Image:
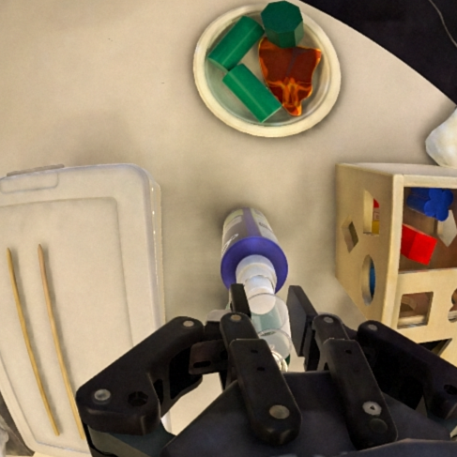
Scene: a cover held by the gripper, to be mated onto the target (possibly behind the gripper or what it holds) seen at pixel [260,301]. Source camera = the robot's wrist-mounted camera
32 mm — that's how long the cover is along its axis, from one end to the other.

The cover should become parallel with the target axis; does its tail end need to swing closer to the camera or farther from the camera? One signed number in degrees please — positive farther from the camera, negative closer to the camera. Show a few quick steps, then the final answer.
If it were straight, the cover would be seen about 29° from end-on
It's seen about 28° from end-on
Its tail end leans 29 - 28 = 1° closer to the camera, so its leading end points farther from the camera
=> +1
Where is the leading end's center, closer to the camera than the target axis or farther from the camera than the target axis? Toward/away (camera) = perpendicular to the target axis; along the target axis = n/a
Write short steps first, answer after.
Leading end at [263, 314], target at [260, 301]
Gap along the axis ≈ 21.9 mm
Pushed straight on, it lands at [260, 297]
Its miss has a component of 4.5 px closer to the camera
Scale that way ≈ 1.53 px/mm
Offset = 4.5 / 1.53 = 2.9 mm
=> closer
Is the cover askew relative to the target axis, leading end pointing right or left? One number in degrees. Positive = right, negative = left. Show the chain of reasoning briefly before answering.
Leading end at [263, 314]
30 mm back along its center line: [271, 345]
If it were straight, that would be at [269, 346]
The difference has a component of 1.6 px right
At about 2.23 px/mm, that's 1.6 / 2.23 = 0.7 mm
Its tail end leans asin(0.7 / 30) = 1° that way, so its leading end points left
=> -1
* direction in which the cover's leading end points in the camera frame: [0.01, -0.40, 0.92]
